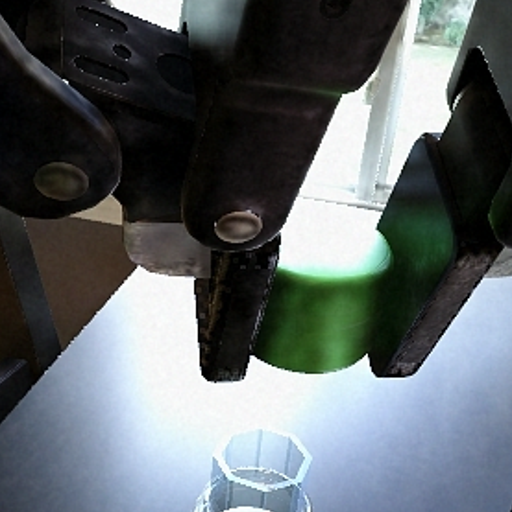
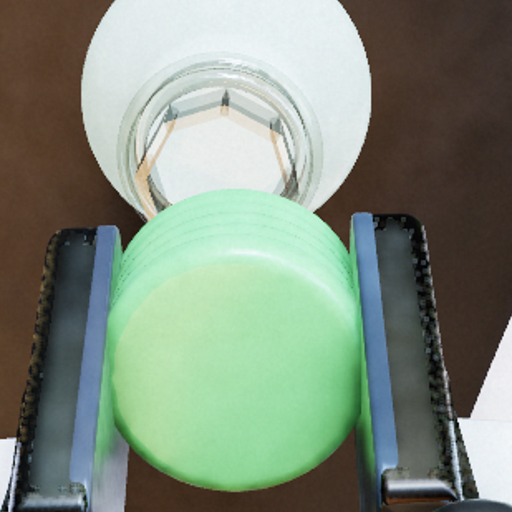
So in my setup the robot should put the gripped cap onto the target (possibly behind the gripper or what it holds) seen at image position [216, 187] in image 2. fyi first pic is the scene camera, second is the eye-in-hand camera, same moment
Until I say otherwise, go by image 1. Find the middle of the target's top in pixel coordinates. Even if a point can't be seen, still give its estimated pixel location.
[262, 456]

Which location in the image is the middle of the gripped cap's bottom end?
[301, 328]

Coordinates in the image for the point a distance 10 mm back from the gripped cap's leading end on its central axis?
[310, 280]

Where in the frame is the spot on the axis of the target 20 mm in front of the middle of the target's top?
[272, 377]

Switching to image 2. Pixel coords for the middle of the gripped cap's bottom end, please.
[236, 302]

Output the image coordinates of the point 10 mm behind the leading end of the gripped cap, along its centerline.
[235, 342]

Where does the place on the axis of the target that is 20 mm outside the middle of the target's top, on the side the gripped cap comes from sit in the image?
[212, 226]

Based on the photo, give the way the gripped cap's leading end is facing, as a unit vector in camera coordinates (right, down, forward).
[-0.01, -0.33, 0.94]

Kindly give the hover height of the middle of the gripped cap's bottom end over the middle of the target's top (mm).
34

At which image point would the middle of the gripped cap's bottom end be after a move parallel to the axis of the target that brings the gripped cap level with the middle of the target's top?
[239, 223]

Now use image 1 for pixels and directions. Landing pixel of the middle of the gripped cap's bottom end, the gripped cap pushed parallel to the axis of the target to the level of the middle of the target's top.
[280, 471]

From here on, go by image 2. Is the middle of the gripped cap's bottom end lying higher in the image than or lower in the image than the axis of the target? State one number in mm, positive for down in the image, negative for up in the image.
5

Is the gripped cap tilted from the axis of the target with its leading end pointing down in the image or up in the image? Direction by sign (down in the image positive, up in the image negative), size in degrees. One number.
-6

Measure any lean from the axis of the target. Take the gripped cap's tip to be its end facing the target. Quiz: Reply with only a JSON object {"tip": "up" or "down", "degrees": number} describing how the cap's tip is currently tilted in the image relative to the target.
{"tip": "up", "degrees": 6}

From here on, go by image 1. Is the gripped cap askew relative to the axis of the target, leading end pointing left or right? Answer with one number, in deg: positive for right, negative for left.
-1

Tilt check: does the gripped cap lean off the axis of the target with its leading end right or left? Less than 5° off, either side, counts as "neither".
neither

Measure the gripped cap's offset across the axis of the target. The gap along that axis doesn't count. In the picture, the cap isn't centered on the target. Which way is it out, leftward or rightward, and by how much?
Rightward, 4 mm

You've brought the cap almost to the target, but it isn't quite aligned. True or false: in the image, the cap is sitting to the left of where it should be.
False
